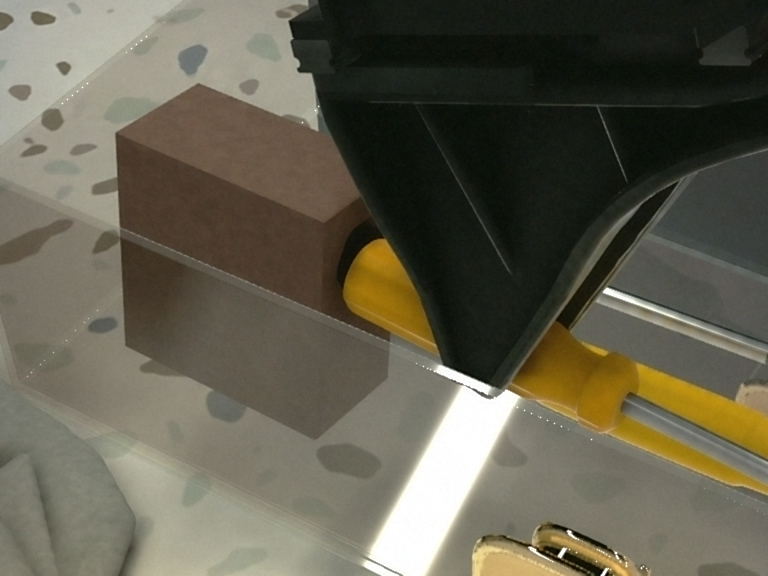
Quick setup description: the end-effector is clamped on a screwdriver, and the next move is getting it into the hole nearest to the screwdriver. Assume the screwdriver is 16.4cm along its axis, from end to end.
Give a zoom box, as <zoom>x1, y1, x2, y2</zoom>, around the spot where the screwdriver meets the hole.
<zoom>230, 130, 630, 530</zoom>
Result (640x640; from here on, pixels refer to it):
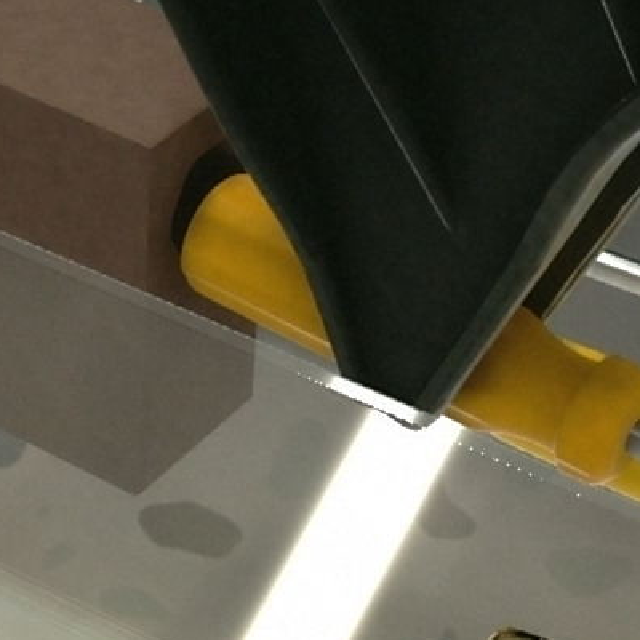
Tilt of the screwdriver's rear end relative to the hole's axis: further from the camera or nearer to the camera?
Further
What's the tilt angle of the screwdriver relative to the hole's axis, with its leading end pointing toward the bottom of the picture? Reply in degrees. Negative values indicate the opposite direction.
-2
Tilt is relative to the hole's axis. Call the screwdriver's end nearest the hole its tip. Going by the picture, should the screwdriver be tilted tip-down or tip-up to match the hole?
tip-down
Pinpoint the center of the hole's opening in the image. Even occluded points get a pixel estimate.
(210, 199)
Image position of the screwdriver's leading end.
(210, 227)
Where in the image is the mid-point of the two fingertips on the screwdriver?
(500, 396)
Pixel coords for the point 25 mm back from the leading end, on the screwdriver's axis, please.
(359, 300)
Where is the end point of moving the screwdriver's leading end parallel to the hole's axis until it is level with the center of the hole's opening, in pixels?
(198, 222)
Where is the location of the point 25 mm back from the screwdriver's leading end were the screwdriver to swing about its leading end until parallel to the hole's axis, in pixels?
(360, 293)
